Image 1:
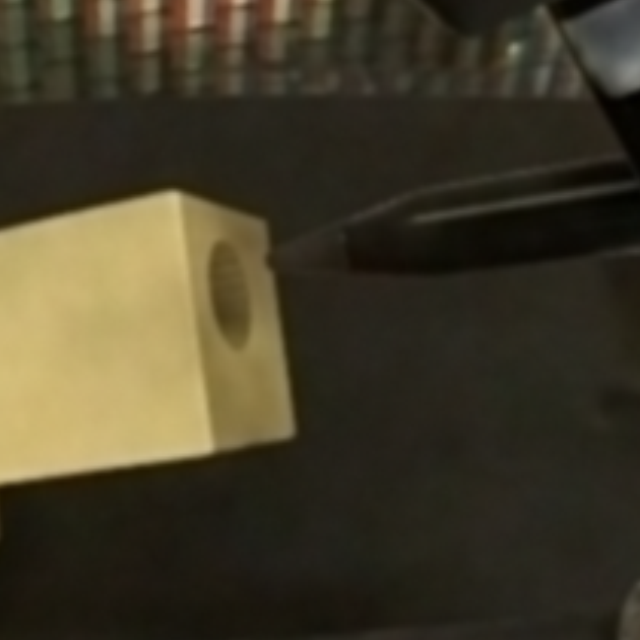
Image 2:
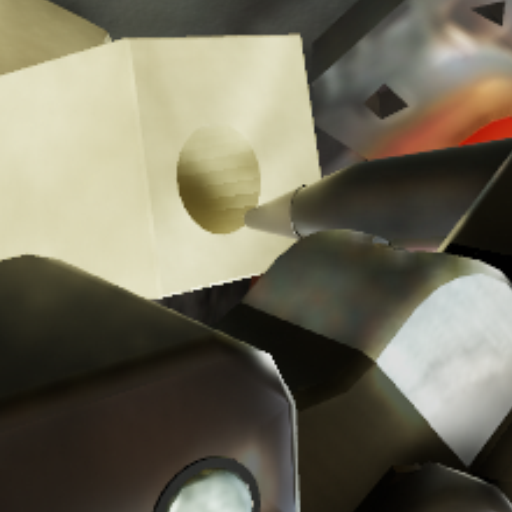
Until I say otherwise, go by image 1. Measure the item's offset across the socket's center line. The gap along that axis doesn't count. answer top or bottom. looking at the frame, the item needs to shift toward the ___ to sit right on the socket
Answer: bottom
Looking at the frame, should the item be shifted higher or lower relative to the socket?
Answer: Lower
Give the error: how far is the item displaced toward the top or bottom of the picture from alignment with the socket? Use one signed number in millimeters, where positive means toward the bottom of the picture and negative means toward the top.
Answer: -3 mm
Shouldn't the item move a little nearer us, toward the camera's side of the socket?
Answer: No
